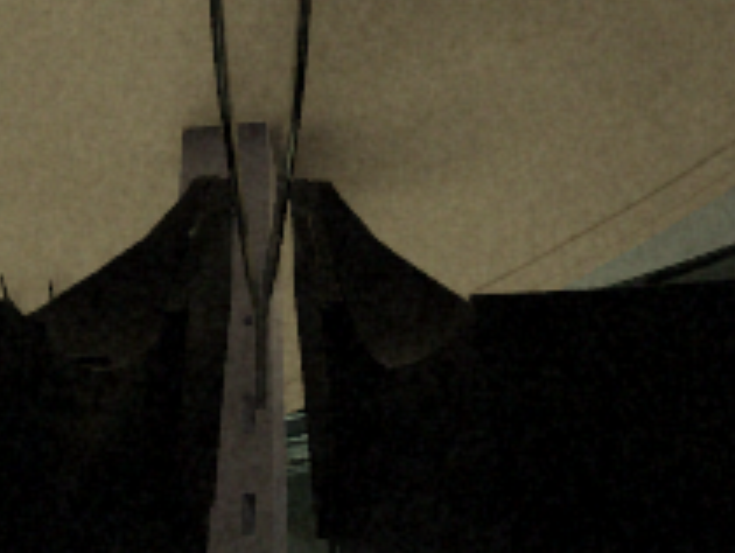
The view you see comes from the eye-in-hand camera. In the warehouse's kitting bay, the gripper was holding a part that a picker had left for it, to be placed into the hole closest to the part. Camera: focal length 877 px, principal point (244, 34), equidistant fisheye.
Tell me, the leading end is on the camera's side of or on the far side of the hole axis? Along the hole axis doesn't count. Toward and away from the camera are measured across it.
Camera's side
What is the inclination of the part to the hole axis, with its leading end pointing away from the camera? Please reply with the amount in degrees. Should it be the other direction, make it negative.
-8
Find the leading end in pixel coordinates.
(260, 402)
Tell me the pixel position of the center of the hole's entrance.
(248, 413)
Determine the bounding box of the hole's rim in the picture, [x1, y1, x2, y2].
[242, 393, 255, 433]
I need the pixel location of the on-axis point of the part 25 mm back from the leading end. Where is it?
(260, 332)
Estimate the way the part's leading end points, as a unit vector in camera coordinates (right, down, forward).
[0.01, 0.83, 0.56]
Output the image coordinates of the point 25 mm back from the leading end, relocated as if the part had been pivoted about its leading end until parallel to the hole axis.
(245, 352)
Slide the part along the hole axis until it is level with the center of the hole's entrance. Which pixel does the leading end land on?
(265, 419)
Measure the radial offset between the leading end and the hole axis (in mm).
3.9
